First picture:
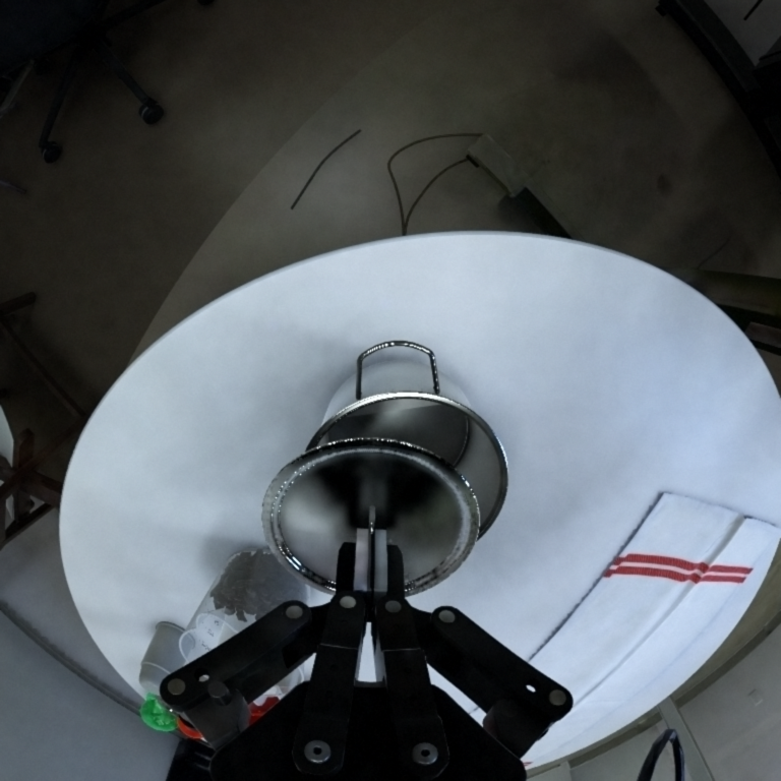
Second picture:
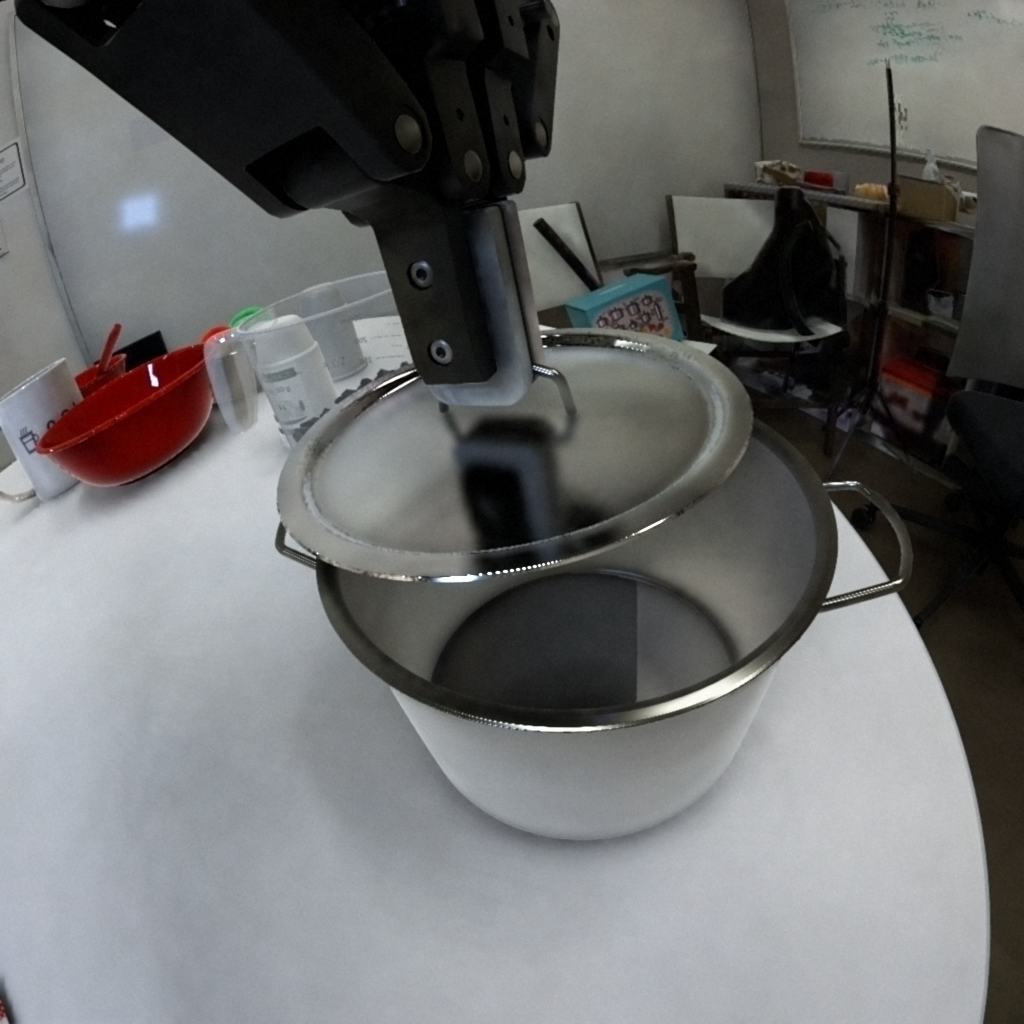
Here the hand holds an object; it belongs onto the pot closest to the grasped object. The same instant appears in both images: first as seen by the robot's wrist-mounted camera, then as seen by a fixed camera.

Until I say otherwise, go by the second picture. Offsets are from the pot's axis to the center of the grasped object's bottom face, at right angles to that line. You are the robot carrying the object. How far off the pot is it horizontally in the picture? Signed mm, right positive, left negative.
-11.0 mm
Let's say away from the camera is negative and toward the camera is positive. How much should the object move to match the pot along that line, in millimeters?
+20.3 mm
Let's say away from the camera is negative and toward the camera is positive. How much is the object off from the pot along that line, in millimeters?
-20.3 mm
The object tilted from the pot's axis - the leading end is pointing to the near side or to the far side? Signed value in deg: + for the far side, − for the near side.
-0.8
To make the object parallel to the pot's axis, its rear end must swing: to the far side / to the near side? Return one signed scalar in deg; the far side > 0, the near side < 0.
-0.8
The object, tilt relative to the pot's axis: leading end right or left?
Right
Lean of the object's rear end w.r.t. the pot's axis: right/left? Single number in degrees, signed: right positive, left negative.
-3.1
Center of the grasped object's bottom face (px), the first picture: (370, 529)
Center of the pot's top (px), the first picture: (404, 493)
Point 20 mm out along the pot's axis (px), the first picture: (406, 519)
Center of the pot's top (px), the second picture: (571, 485)
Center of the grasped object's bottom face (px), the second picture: (506, 419)
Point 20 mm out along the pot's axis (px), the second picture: (562, 384)
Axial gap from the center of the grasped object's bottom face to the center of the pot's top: 4.7 mm
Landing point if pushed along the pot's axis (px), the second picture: (509, 438)
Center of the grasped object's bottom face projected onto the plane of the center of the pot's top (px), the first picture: (370, 523)
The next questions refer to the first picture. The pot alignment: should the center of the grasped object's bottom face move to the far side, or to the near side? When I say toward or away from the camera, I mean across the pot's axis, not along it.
Near side
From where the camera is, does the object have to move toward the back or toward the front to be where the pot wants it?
front
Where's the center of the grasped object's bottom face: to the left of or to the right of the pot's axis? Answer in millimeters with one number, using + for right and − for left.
-15.8
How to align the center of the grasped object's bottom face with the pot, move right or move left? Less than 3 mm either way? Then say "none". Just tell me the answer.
Right
